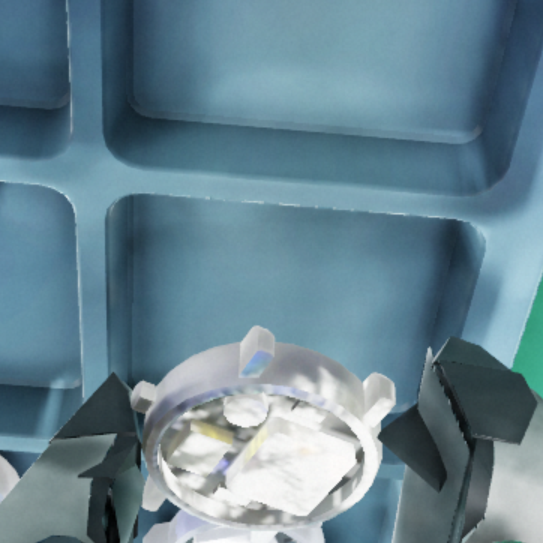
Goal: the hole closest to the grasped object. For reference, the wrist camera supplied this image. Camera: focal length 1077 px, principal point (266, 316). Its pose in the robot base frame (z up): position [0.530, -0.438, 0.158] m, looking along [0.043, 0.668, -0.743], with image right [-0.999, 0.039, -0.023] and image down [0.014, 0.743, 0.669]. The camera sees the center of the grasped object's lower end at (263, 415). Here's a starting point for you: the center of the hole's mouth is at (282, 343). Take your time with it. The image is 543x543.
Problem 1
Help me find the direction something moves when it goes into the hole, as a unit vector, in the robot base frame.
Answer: [0.00, 0.00, -1.00]
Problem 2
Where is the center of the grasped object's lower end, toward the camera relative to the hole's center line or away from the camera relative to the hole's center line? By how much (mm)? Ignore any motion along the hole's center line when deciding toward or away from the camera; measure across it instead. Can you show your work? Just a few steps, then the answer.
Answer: Leading end at (263, 415), hole at (282, 343)
Gap along the axis ≈ 25.3 mm
Pushed straight in, it lands at (266, 310)
Its miss has a component of 32.8 px toward the camera
Scale that way ≈ 4.09 px/mm
Offset = 32.8 / 4.09 = 8.0 mm
Final answer: Toward, 8.0 mm
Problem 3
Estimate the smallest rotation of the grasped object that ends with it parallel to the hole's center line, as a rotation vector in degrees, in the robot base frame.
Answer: [1, 0, 0]
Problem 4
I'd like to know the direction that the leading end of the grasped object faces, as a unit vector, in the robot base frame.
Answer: [-0.01, -0.03, -1.00]
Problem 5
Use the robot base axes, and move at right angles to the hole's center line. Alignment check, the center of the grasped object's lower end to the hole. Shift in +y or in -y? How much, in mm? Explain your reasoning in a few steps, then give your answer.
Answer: Move right ≈ 2.9 mm, along [-1.00, 0.05, 0.00]
Move away from the camera ≈ 8.0 mm, along [0.05, 1.00, 0.00]
y: 2.9 × 0.05 + 8.0 × 1.0 = 8.1 mm
Final answer: +y, 8.1 mm
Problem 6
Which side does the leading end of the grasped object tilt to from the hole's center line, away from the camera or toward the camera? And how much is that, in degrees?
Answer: Toward, 2°
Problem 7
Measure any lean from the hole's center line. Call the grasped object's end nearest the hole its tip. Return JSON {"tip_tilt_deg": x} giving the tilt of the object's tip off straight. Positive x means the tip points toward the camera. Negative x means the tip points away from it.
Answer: {"tip_tilt_deg": 2}
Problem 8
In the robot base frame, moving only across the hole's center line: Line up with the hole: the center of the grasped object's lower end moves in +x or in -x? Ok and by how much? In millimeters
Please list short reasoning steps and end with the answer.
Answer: Move right ≈ 2.9 mm, along [-1.00, 0.05, 0.00]
Move away from the camera ≈ 8.0 mm, along [0.05, 1.00, 0.00]
x: 2.9 × -1.0 + 8.0 × 0.05 = -2.5 mm
Final answer: -x, 2.5 mm
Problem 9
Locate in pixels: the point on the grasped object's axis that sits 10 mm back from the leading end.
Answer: (261, 465)
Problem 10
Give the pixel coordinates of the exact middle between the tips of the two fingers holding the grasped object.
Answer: (263, 433)
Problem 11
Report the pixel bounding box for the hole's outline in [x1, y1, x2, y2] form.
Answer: [106, 191, 491, 466]
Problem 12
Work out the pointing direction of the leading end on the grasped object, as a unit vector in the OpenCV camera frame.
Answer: [0.03, -0.69, 0.73]
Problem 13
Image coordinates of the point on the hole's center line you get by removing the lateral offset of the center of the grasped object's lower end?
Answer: (280, 449)
